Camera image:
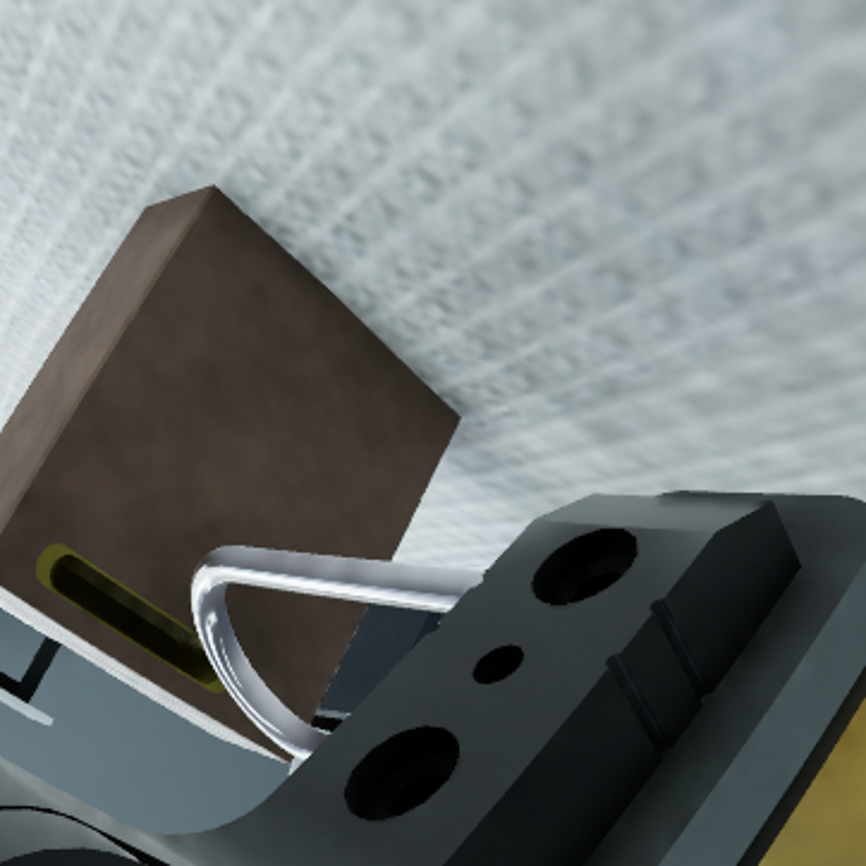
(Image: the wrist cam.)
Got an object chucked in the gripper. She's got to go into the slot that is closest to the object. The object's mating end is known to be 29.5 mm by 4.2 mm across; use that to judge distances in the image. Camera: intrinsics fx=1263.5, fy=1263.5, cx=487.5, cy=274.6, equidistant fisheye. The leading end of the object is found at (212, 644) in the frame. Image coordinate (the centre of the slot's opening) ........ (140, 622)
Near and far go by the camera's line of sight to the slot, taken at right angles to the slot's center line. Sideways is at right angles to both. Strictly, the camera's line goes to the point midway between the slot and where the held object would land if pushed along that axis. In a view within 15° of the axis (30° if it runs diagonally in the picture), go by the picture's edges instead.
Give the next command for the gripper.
Turn the object 31 degrees counterclockwise, as seen from its rear end. Then slide it straight in.
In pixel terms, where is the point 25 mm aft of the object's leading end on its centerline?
(332, 672)
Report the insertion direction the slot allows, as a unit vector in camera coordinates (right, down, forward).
[-0.67, 0.10, 0.73]
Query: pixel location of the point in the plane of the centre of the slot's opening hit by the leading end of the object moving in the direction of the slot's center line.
(139, 624)
